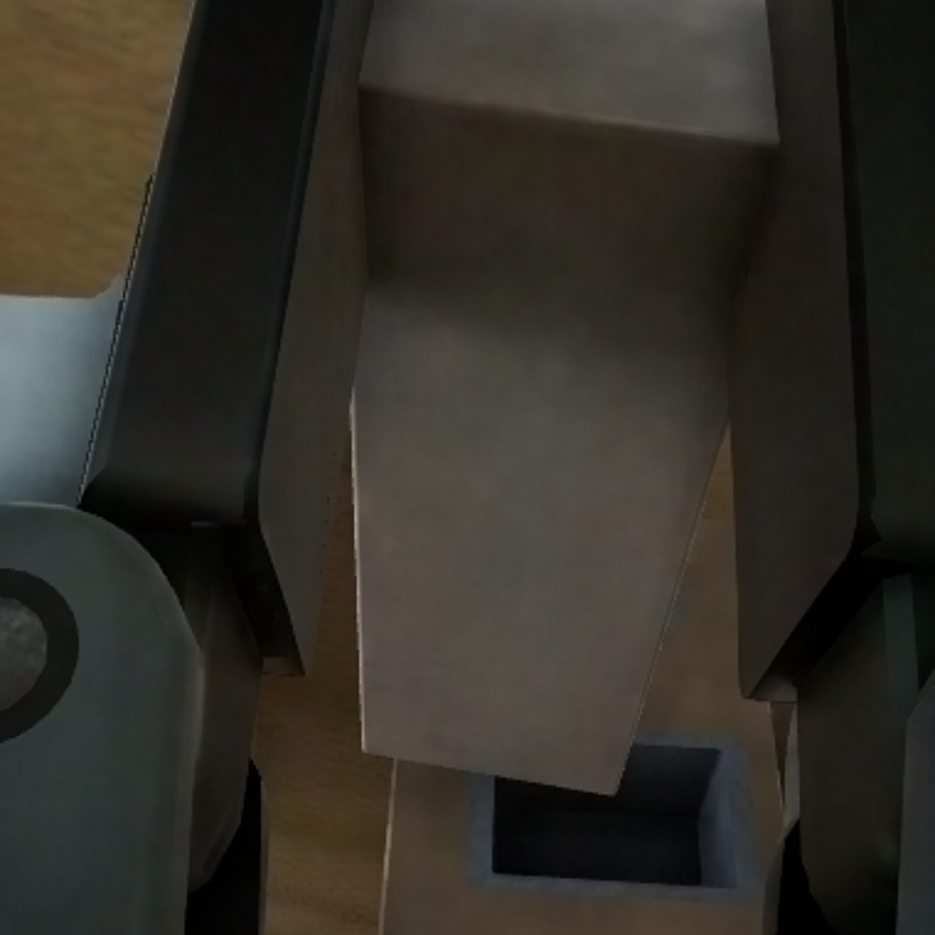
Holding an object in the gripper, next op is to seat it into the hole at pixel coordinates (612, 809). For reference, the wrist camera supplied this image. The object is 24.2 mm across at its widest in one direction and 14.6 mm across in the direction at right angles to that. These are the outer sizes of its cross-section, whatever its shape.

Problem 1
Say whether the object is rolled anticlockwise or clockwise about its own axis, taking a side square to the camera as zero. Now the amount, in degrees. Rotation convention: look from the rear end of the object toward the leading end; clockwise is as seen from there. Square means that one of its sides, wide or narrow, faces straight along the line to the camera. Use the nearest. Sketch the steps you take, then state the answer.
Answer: Across its leading end, its midline runs from (377, 686) to (622, 728)
Square to the camera, that would run from (376, 689) to (622, 724)
So it's rolled about 2° clockwise
Answer: 2° clockwise

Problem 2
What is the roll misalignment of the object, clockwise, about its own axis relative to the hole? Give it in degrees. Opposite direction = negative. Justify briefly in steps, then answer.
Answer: Across its leading end, its midline runs from (377, 686) to (622, 728)
Matched to the hole, that would run from (375, 699) to (622, 714)
So it's rolled about 7° clockwise
Answer: 7

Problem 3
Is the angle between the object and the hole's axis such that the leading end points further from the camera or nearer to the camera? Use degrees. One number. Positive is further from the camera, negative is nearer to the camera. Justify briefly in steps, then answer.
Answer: If it were straight, the object would be seen about 31° from end-on
It's seen about 29° from end-on
Its rear end leans 31 - 29 = 2° nearer to the camera, so its leading end points further from the camera
Answer: 2

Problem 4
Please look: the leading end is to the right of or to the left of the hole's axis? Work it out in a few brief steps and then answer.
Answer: Leading end at (499, 707), hole at (612, 809)
Gap along the axis ≈ 19.5 mm
Pushed straight in, it lands at (487, 799)
Its miss has a component of 124.1 px to the left
Scale that way ≈ 9.31 px/mm
Offset = 124.1 / 9.31 = 13.3 mm
Answer: left

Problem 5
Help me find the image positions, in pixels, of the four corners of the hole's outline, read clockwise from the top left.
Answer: (495, 735), (723, 749), (737, 889), (491, 873)

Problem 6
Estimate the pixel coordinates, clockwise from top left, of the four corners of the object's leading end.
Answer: (391, 623), (628, 662), (615, 798), (361, 754)

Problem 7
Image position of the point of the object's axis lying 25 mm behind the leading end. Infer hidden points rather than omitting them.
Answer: (518, 561)

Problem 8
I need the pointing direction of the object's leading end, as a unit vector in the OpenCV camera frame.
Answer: [-0.04, 0.64, 0.77]

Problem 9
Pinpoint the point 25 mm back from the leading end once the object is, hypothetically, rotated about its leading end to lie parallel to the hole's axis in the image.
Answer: (518, 552)
